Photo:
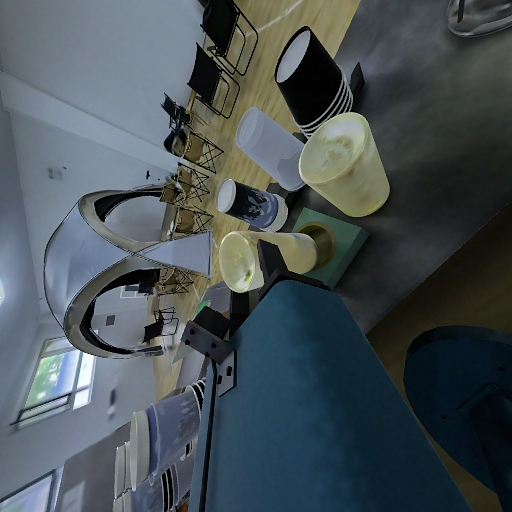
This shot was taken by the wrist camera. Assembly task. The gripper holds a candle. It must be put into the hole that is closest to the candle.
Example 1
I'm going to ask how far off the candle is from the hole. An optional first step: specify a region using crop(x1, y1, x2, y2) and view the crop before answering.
crop(190, 170, 330, 310)
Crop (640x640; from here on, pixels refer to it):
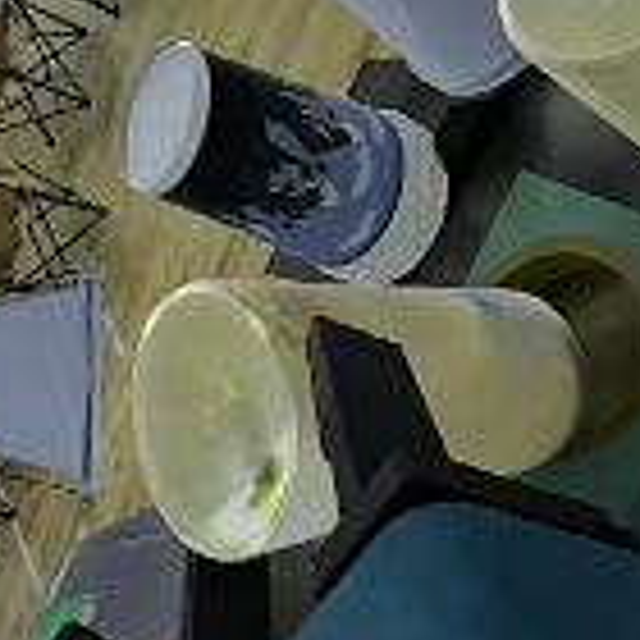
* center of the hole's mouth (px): (549, 346)
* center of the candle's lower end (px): (499, 381)
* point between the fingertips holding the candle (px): (283, 451)
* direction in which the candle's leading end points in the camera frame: [0.72, -0.08, 0.69]
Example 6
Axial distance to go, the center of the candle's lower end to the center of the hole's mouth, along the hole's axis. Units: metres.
Can't tell exactly at this size: roughly 0.000 to 0.022 m. A closer look would help.
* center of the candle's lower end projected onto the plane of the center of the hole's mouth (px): (510, 383)
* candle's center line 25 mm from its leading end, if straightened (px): (464, 376)
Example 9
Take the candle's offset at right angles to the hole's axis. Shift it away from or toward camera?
Toward
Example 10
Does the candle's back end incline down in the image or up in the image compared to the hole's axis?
down
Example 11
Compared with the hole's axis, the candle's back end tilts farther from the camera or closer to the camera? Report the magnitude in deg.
2° closer
